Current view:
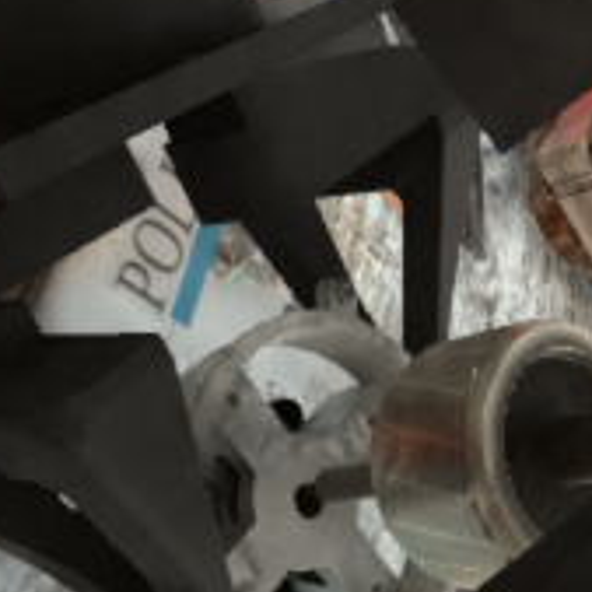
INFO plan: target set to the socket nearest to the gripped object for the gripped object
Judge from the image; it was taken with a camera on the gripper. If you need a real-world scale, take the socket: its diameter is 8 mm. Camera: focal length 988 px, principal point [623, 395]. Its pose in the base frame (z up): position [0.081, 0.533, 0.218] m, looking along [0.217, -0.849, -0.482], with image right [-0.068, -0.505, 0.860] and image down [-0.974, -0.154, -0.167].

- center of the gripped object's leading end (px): [330, 484]
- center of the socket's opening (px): [309, 500]
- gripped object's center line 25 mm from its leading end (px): [409, 473]
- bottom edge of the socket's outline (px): [312, 519]
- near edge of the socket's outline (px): [295, 503]
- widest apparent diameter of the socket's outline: 37 px
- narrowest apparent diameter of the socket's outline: 29 px
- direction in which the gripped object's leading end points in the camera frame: [-0.78, 0.15, 0.60]
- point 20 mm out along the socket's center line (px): [377, 489]
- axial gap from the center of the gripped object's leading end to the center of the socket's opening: 11.6 mm
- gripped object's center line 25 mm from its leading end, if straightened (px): [421, 469]
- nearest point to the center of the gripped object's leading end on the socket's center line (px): [348, 494]
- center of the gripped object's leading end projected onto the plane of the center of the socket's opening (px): [291, 491]
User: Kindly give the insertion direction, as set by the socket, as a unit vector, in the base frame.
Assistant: [0.00, 0.00, -1.00]
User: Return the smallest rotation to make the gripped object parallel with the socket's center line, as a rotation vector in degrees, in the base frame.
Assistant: [8, 2, 0]
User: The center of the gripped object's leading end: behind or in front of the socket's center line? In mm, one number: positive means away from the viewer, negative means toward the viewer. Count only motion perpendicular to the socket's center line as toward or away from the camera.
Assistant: -4.5
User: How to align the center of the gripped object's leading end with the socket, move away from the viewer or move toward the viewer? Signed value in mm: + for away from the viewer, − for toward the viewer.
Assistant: +4.5
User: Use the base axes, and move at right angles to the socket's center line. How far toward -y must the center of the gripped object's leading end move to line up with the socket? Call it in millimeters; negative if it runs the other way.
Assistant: +4.9
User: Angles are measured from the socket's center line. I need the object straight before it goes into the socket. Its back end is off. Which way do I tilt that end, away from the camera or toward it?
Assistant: Away from the camera.
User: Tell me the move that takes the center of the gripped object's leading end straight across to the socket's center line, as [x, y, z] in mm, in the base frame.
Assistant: [-1.6, -4.9, 0.0]
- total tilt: 8 degrees
